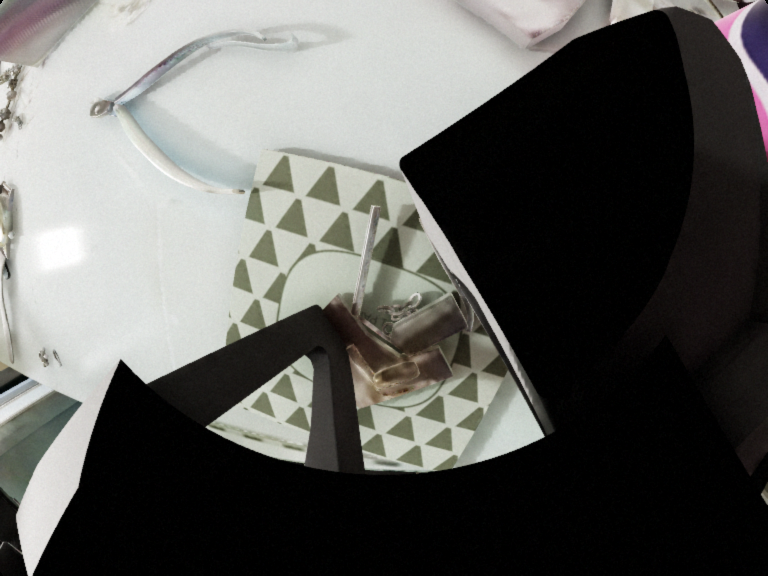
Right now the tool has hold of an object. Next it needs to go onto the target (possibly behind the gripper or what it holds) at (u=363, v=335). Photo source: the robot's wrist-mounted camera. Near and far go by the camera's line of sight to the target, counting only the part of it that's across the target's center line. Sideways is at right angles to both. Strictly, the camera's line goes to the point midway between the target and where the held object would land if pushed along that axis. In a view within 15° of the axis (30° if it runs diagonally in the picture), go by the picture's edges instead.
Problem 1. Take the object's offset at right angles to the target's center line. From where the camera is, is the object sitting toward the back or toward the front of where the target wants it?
front
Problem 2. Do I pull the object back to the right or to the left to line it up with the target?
left
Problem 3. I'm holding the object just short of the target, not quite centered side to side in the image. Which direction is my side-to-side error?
Rightward.
